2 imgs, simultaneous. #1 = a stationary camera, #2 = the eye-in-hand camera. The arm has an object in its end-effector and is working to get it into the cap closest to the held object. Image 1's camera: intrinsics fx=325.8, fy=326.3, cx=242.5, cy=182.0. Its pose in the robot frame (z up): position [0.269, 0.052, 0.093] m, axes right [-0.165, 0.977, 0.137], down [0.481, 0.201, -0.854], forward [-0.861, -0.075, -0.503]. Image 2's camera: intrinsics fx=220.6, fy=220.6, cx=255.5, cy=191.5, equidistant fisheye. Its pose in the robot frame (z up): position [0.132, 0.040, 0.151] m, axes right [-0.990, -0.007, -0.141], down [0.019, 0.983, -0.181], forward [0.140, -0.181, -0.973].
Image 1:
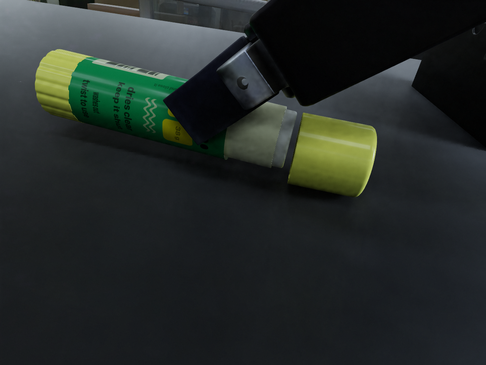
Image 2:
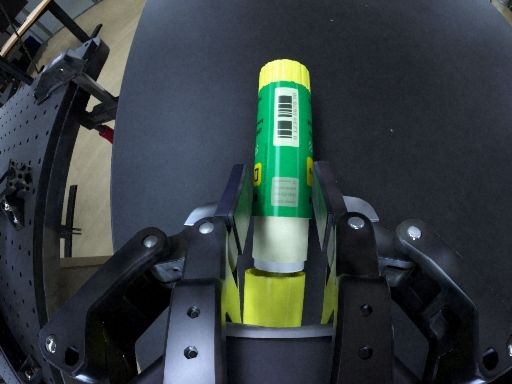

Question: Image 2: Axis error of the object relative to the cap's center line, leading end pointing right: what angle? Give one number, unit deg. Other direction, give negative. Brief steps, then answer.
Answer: Leading end at [278, 267]
50 mm back along its center line: [283, 168]
If it were straight, that would be at [282, 169]
The difference has a component of 1.0 px right
At about 1.93 px/mm, that's 1.0 / 1.93 = 0.5 mm
Its rear end leans asin(0.5 / 50) = 1° that way, so its leading end points left
Final answer: -1

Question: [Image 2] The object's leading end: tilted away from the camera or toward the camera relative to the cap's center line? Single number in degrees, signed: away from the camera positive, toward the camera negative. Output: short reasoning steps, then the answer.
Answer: If it were straight, the object would be seen about 81° from end-on
It's seen about 79° from end-on
Its rear end leans 81 - 79 = 2° toward the camera, so its leading end points away from the camera
Final answer: 2

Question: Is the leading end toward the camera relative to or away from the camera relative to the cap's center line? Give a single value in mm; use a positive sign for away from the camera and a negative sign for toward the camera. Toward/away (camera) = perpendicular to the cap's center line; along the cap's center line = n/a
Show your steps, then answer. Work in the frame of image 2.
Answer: Image 2: leading end at [278, 267], cap at [275, 272]
Image 1: leading end at [289, 140], cap at [295, 148]
Let g be the gap along the axis, d the offset away from image 2's camera, and s the offset to the right in image 2
s ≈ 1.7 mm
In image 2 it looks 2.3 mm out along the axis: 0.99 g + 0.17 d = 2.3
In image 1 it looks -2.9 mm across the axis (down is positive): 0.94 d - 0.35 s = -2.9
Solving: g = 2.7 mm, d = -2.5 mm
Final answer: -2.5

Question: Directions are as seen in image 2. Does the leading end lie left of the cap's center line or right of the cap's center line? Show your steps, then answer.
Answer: Leading end at [278, 267], cap at [275, 272]
Gap along the axis ≈ 2.8 mm
Pushed straight in, it lands at [278, 273]
Its miss has a component of 3.3 px right
Scale that way ≈ 1.99 px/mm
Offset = 3.3 / 1.99 = 1.7 mm
Final answer: right

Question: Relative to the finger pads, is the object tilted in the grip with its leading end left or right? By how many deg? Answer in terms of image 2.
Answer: left, 4 degrees
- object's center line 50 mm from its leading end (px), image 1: [180, 113]
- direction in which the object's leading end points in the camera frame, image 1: [0.96, 0.26, -0.10]
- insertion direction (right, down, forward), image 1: [0.97, 0.21, -0.11]
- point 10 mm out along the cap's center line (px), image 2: [276, 253]
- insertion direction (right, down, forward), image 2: [-0.05, 0.98, -0.19]
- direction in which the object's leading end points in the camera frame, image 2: [-0.05, 0.99, -0.14]
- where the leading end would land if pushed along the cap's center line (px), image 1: [296, 141]

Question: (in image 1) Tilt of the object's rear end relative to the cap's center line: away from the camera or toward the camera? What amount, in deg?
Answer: 0 degrees
